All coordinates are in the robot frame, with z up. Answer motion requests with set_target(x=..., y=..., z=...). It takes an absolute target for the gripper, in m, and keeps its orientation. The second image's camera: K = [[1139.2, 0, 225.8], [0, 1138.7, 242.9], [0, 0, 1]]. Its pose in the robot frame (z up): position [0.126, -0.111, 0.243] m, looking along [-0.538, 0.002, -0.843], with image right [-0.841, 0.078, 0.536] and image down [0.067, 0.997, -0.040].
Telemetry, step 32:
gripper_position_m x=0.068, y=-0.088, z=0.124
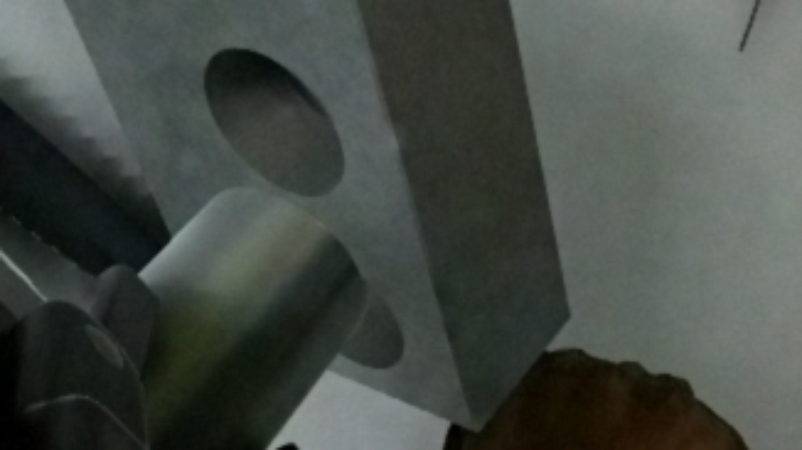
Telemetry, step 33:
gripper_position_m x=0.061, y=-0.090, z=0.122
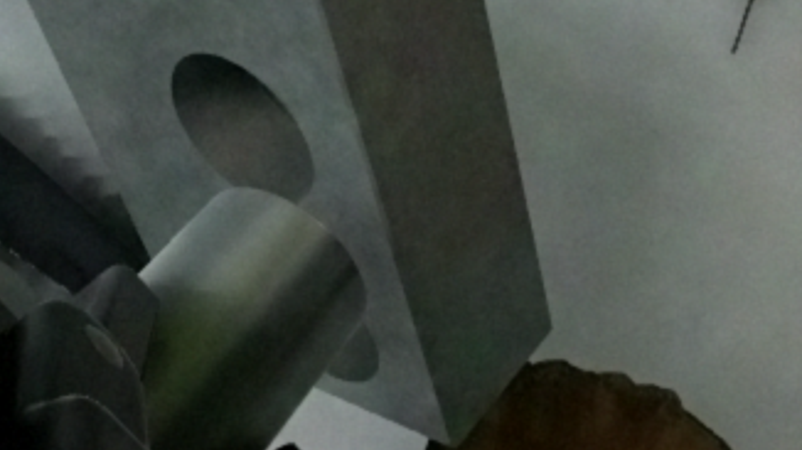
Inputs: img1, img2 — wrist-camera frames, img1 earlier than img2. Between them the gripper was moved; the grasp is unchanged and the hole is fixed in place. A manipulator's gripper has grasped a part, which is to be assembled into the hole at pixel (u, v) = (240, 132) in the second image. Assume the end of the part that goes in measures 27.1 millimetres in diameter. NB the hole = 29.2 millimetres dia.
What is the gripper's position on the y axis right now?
-0.090 m
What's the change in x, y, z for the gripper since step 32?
x=-0.007, y=-0.002, z=-0.002
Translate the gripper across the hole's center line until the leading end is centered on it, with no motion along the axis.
set_target(x=0.068, y=-0.100, z=0.102)
